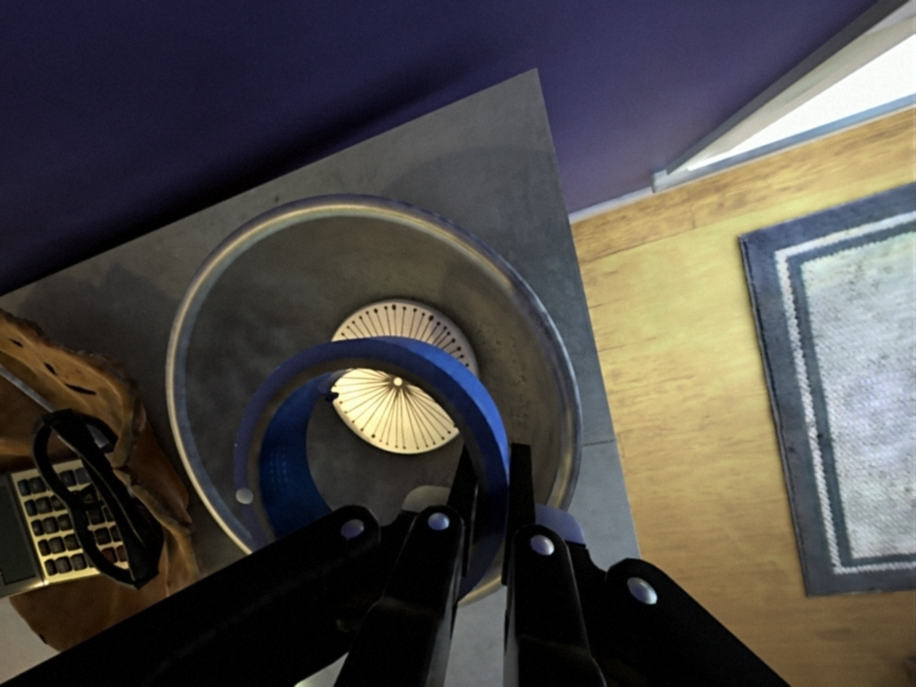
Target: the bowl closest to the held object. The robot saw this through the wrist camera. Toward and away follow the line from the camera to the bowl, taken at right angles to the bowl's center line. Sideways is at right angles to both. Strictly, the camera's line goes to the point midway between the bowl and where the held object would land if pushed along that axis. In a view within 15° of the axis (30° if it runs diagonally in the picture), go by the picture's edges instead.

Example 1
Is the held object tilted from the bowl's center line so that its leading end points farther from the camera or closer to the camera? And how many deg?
Farther, 5°

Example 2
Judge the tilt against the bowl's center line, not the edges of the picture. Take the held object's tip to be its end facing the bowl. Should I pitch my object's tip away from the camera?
No.

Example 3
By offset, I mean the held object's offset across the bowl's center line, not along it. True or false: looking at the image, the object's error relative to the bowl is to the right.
True

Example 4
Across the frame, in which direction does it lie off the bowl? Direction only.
right
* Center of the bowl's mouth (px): [348, 432]
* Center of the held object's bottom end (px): [390, 452]
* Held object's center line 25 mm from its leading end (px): [359, 484]
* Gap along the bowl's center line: 9.1 mm
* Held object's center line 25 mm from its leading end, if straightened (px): [359, 493]
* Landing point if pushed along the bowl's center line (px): [399, 441]
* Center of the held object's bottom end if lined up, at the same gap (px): [336, 442]
